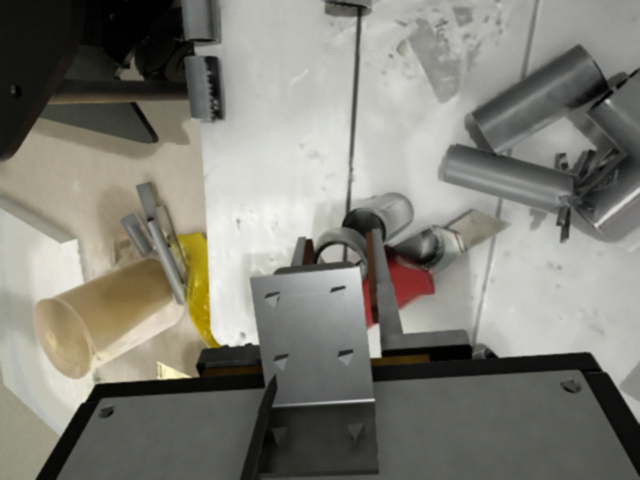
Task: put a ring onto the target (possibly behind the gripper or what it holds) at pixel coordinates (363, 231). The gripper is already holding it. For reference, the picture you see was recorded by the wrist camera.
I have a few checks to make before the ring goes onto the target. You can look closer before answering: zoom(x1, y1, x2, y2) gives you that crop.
zoom(300, 170, 410, 280)
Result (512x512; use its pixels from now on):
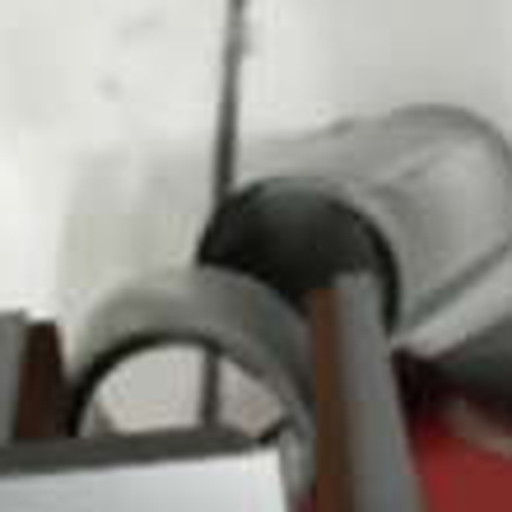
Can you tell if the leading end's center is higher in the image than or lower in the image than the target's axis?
Lower
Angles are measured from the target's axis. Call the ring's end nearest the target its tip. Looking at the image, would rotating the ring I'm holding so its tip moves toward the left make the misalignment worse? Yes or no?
Yes
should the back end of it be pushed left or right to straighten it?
left
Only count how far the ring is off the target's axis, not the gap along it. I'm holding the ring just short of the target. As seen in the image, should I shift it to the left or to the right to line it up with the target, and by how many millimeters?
To the right, 4.2 mm
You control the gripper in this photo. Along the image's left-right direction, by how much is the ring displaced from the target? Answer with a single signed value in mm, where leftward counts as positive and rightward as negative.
+4.2 mm
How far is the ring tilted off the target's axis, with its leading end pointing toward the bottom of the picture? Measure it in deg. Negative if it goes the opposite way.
-3
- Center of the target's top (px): (294, 285)
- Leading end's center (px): (196, 374)
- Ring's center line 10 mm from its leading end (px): (191, 412)
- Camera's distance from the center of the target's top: 23.4 cm
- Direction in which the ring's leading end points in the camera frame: [0.09, -0.37, 0.93]
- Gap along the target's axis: 17.7 mm
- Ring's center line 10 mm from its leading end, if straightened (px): (157, 403)
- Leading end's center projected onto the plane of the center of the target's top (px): (258, 327)
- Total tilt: 21 degrees
